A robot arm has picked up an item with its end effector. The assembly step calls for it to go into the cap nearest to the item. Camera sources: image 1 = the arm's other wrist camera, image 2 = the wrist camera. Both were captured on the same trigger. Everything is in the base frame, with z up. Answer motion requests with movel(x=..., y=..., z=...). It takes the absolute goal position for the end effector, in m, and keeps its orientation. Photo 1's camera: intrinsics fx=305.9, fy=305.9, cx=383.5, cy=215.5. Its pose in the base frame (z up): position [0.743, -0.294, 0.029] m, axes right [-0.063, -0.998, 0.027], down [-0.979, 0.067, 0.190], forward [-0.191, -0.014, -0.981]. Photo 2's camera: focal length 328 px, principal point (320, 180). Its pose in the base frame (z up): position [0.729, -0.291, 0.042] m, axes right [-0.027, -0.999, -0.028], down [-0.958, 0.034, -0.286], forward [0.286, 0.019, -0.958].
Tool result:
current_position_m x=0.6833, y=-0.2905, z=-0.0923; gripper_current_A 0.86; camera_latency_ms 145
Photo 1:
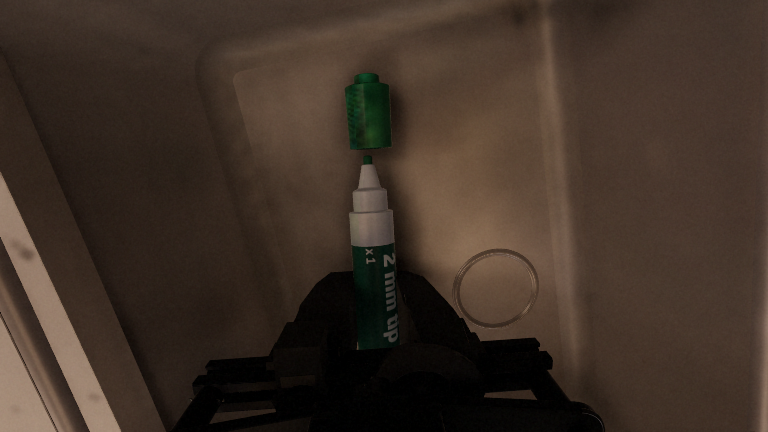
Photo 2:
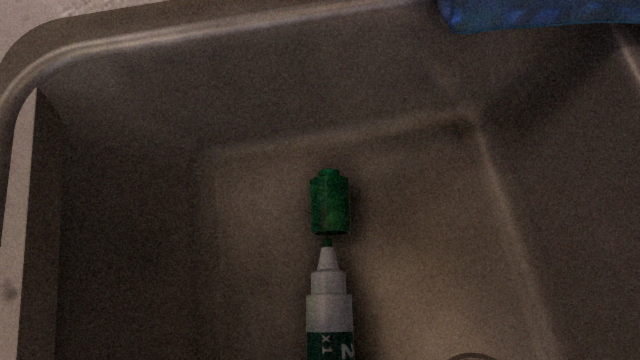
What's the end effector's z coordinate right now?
-0.0923 m
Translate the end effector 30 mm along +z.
movel(x=0.6833, y=-0.2905, z=-0.0623)
